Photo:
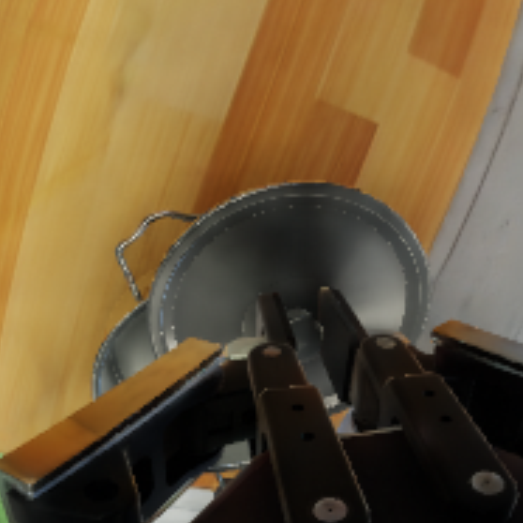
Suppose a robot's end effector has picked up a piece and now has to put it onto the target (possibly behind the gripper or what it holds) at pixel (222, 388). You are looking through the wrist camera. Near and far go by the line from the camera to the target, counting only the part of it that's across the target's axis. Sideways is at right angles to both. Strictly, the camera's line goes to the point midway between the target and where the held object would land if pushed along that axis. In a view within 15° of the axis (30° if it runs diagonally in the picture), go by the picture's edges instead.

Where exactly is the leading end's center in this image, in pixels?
[293, 317]
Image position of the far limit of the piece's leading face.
[325, 412]
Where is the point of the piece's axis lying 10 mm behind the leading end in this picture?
[298, 333]
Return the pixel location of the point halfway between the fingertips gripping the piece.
[296, 318]
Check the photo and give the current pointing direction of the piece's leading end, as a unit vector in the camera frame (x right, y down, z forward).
[-0.02, -0.33, 0.94]
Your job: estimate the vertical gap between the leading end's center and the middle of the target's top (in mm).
8
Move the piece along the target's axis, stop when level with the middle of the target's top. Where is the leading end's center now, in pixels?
[286, 305]
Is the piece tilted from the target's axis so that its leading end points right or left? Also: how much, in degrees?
8° right
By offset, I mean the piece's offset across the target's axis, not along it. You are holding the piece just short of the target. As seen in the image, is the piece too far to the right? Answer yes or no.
Yes
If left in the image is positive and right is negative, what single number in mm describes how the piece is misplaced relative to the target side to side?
-33 mm
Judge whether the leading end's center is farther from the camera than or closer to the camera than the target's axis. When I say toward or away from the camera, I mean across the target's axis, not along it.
closer
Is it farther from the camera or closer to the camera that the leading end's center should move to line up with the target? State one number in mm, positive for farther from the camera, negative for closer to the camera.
+24
